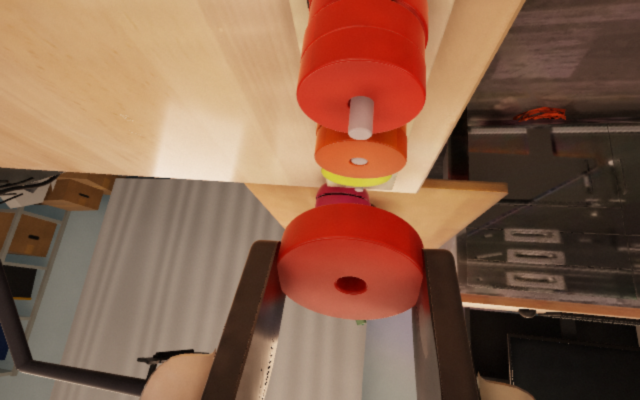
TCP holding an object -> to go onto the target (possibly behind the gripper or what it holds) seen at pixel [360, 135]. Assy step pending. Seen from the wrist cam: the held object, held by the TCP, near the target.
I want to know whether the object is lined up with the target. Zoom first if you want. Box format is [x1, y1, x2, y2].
[190, 70, 470, 350]
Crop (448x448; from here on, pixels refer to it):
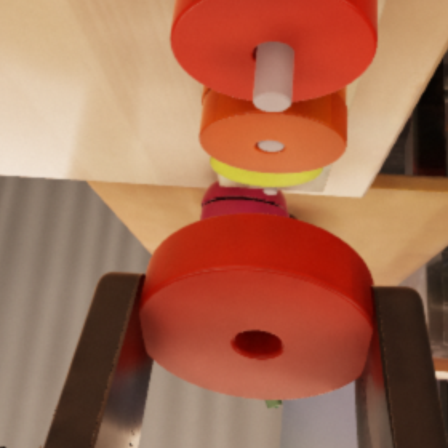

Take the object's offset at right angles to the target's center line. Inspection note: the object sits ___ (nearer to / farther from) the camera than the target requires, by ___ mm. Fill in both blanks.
Farther from, 4.0 mm

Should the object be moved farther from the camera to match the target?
No

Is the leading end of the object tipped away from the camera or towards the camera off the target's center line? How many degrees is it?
away, 27 degrees

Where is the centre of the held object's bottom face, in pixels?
[257, 289]

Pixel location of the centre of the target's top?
[272, 104]

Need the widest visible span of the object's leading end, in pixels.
228 px

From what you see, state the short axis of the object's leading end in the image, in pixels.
137 px

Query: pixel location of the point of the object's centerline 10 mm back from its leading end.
[253, 343]

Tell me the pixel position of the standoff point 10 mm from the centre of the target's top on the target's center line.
[268, 156]

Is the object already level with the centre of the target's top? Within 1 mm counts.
no

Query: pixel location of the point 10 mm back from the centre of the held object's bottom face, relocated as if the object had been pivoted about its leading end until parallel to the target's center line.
[253, 352]

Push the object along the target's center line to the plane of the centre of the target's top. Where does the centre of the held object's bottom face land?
[270, 114]
